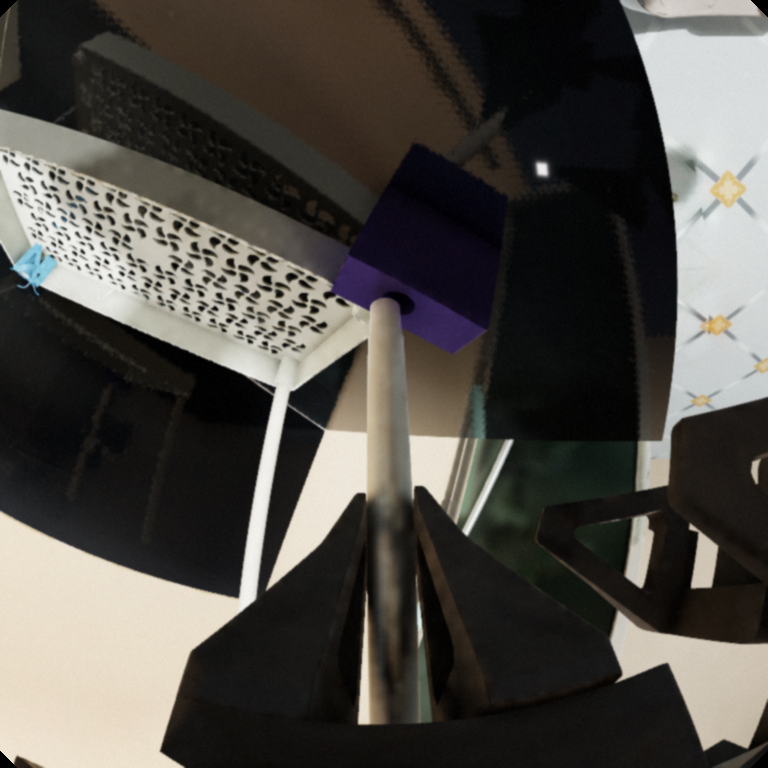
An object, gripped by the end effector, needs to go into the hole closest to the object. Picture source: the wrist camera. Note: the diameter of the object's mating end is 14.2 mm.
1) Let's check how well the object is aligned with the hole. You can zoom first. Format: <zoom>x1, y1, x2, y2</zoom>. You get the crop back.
<zoom>300, 240, 440, 380</zoom>
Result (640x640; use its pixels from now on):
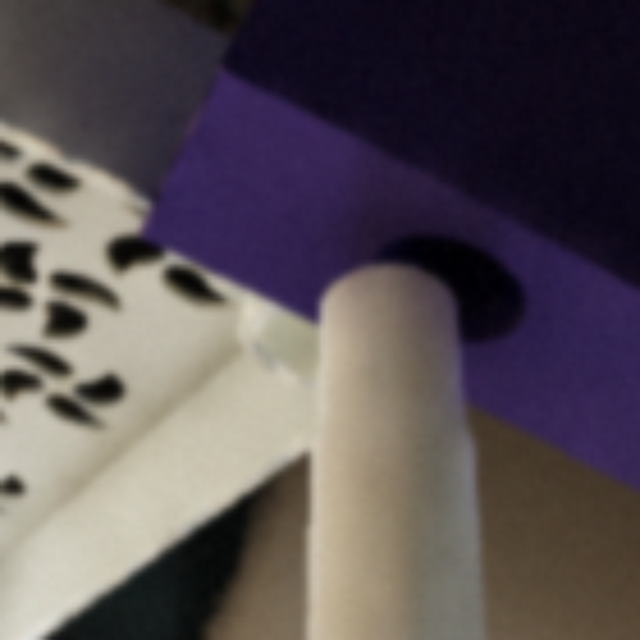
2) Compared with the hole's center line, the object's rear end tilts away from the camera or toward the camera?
Toward
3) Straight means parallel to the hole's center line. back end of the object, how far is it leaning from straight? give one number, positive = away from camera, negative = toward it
-9°
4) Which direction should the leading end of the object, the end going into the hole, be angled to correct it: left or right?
right
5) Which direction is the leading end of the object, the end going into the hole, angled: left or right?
left
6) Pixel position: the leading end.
(388, 305)
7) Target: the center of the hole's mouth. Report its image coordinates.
(448, 290)
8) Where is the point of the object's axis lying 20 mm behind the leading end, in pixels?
(392, 472)
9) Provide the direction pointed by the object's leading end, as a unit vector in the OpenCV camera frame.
[-0.02, -0.86, 0.52]
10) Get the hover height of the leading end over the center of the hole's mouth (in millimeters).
4.9
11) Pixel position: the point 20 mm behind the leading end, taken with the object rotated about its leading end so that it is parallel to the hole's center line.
(320, 475)
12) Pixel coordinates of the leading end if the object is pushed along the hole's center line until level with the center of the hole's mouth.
(403, 267)
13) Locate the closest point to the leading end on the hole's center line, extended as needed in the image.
(433, 328)
